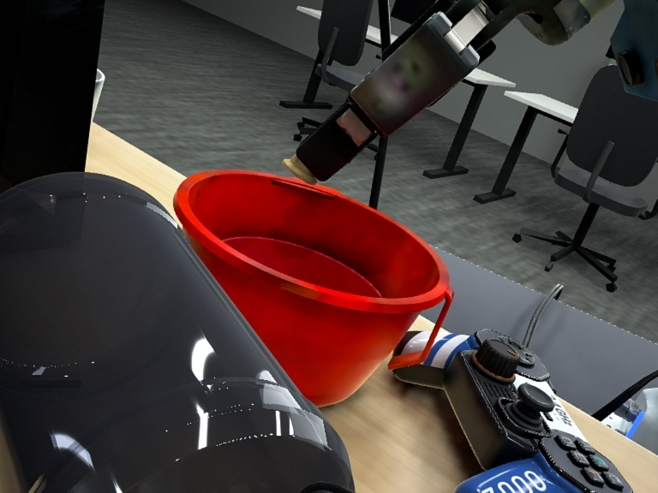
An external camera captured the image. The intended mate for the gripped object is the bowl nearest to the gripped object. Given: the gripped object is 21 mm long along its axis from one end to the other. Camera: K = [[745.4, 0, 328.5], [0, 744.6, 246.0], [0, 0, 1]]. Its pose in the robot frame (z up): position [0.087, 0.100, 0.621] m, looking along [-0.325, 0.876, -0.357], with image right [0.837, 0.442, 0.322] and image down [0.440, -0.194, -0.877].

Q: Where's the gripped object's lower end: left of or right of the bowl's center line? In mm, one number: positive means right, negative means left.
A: -18.2
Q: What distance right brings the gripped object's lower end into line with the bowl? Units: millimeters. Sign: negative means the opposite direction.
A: 18.2
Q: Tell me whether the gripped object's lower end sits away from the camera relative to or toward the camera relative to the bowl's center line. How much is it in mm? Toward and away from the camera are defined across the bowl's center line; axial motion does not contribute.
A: 15.1 mm away
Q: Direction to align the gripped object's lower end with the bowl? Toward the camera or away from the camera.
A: toward
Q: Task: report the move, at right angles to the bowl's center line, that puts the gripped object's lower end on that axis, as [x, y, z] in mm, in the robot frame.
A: [22.6, -6.7, 0.0]
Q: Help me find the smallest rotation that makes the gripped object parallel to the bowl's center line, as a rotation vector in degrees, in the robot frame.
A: [10, -12, 0]
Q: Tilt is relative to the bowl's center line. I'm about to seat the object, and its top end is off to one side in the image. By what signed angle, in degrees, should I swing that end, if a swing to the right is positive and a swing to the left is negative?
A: -15°
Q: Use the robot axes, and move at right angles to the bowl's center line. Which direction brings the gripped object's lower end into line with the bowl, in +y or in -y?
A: -y
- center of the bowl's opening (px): (316, 229)
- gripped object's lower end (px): (298, 173)
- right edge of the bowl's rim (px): (439, 271)
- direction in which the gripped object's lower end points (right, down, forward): [-0.56, 0.78, 0.26]
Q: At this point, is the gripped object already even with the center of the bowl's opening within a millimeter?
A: no
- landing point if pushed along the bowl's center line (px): (287, 208)
